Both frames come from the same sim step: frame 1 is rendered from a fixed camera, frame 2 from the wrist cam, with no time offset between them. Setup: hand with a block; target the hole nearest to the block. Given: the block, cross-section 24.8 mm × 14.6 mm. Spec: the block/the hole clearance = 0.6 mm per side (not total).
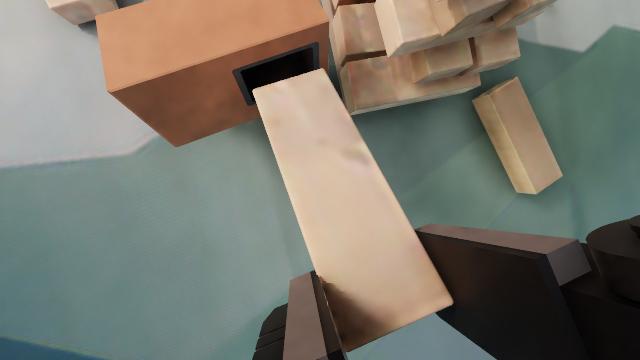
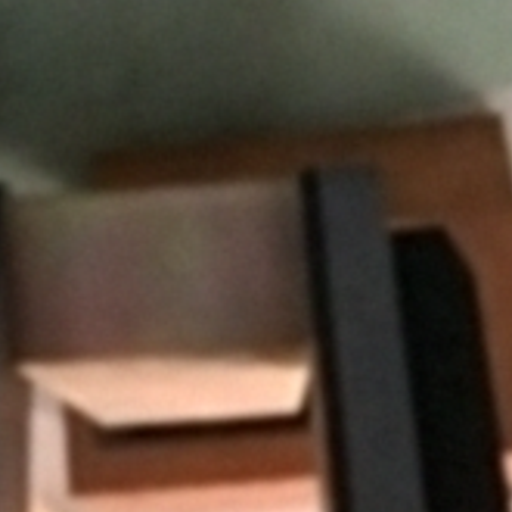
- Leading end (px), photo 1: (291, 93)
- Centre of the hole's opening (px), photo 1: (280, 76)
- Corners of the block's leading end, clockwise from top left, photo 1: (251, 88), (323, 66), (324, 98), (262, 118)
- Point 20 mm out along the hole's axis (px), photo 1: (300, 119)
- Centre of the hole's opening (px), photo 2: (206, 372)
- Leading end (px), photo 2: (195, 361)
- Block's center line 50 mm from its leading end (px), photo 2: (172, 311)
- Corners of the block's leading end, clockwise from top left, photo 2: (93, 310), (288, 297), (298, 411), (100, 424)
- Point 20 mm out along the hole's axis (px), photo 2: (192, 342)
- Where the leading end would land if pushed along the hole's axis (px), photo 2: (201, 374)
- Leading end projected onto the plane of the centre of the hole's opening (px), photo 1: (282, 75)
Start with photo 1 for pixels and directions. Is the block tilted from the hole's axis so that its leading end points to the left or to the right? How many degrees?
Right, 1 degree
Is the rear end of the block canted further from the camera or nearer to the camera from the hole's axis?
Nearer
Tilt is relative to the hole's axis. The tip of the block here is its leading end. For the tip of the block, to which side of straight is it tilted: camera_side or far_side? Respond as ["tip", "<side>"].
["tip", "far_side"]
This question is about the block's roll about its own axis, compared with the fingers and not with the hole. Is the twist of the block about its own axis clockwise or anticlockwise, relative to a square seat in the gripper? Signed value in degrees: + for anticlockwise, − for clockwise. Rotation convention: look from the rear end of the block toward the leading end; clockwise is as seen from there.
1
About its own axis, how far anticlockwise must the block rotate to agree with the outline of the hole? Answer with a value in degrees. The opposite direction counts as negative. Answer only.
1
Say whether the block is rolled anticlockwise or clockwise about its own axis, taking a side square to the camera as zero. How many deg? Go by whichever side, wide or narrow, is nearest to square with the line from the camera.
Clockwise, 10 degrees
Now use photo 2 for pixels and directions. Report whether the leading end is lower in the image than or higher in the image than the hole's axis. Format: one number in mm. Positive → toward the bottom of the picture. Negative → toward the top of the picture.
0.2
